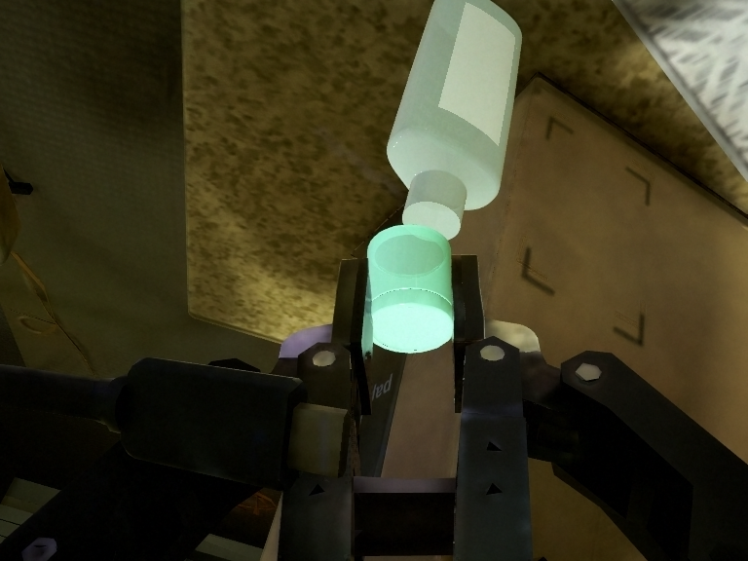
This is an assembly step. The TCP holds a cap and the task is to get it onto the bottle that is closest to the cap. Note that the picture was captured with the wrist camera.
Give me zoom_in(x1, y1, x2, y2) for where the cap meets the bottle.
zoom_in(300, 50, 640, 390)
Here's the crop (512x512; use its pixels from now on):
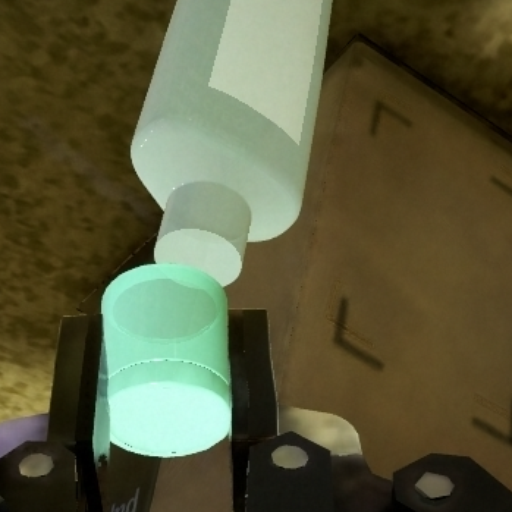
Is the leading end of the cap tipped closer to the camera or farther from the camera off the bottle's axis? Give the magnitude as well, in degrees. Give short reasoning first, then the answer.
Leading end at (164, 303)
20 mm back along its center line: (165, 395)
If it were straight, that would be at (141, 393)
The difference has a component of 1.9 px closer to the camera
At about 3.32 px/mm, that's 1.9 / 3.32 = 0.6 mm
Its rear end leans asin(0.6 / 20) = 2° that way, so its leading end points farther from the camera
=> farther, 2°
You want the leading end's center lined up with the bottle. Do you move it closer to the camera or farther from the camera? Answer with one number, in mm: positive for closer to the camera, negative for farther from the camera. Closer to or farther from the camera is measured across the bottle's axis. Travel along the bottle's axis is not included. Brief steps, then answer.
Leading end at (164, 303), bottle at (197, 259)
Gap along the axis ≈ 20.7 mm
Pushed straight on, it lands at (185, 220)
Its miss has a component of 35.1 px closer to the camera
Scale that way ≈ 3.48 px/mm
Offset = 35.1 / 3.48 = 10.1 mm
=> -10.1
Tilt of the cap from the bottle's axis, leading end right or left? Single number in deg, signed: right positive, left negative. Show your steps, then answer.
Leading end at (164, 303)
20 mm back along its center line: (165, 395)
If it were straight, that would be at (141, 393)
The difference has a component of 23.6 px right
At about 5.92 px/mm, that's 23.6 / 5.92 = 4.0 mm
Its rear end leans asin(4.0 / 20) = 12° that way, so its leading end points left
=> -12
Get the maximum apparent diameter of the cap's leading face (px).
125 px
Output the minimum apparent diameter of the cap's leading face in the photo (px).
79 px
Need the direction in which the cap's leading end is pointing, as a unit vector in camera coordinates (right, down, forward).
[0.02, -0.80, 0.60]
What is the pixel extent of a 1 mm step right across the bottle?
5.1
